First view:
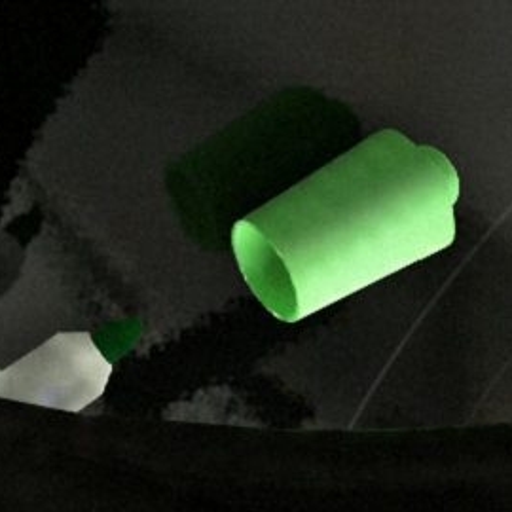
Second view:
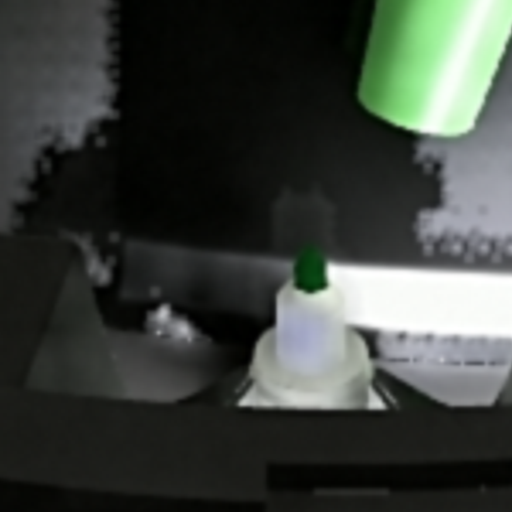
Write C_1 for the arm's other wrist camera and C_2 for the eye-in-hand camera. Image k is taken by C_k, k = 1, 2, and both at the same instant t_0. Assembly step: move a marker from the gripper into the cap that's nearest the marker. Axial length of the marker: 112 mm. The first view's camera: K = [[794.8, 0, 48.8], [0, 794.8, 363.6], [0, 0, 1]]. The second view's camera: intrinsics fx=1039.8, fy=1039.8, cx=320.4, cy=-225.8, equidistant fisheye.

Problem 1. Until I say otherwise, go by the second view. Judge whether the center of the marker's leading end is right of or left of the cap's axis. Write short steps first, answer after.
Leading end at [310, 248], cap at [415, 108]
Gap along the axis ≈ 20.4 mm
Pushed straight in, it lands at [351, 111]
Its miss has a component of 60.8 px left
Scale that way ≈ 7.87 px/mm
Offset = 60.8 / 7.87 = 7.7 mm
Answer: Left
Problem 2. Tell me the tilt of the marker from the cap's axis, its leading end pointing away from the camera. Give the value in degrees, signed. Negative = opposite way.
-10
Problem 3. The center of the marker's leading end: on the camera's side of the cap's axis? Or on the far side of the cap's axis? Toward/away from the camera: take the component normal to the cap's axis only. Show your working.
The second view: leading end at [310, 248], cap at [415, 108]
The first view: leading end at [140, 321], cap at [264, 272]
Let g be the gap along the axis, d the offset away from the second view's camera, and s the offset to the right in the second view
s ≈ -7.7 mm
In the second view it looks 21.8 mm out along the axis: 0.94 g - 0.34 d - 0.01 s = 21.8
In the first view it looks 15.2 mm out along the axis: 0.93 g + 0.3 d + 0.2 s = 15.2
Solving: g = 20.4 mm, d = -7.5 mm
Answer: Camera's side
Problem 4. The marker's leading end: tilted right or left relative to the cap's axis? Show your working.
Leading end at [310, 248]
20 mm back along its center line: [311, 357]
If it were straight, that would be at [274, 364]
The difference has a component of 32.6 px right
At about 7.24 px/mm, that's 32.6 / 7.24 = 4.5 mm
Its rear end leans asin(4.5 / 20) = 13° that way, so its leading end points left
Answer: Left
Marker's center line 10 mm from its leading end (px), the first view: [73, 368]
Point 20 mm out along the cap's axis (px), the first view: [137, 344]
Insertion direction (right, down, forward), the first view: [0.87, -0.49, 0.09]
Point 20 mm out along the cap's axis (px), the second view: [374, 237]
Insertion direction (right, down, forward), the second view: [0.25, -0.97, -0.06]
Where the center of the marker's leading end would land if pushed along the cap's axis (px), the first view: [283, 240]
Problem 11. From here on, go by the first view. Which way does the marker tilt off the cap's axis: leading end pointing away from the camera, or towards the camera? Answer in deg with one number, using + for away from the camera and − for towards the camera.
-16
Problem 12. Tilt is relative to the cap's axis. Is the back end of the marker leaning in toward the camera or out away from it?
away
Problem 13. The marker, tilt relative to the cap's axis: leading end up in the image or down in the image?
Up
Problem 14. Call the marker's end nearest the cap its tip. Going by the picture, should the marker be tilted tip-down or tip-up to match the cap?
tip-down
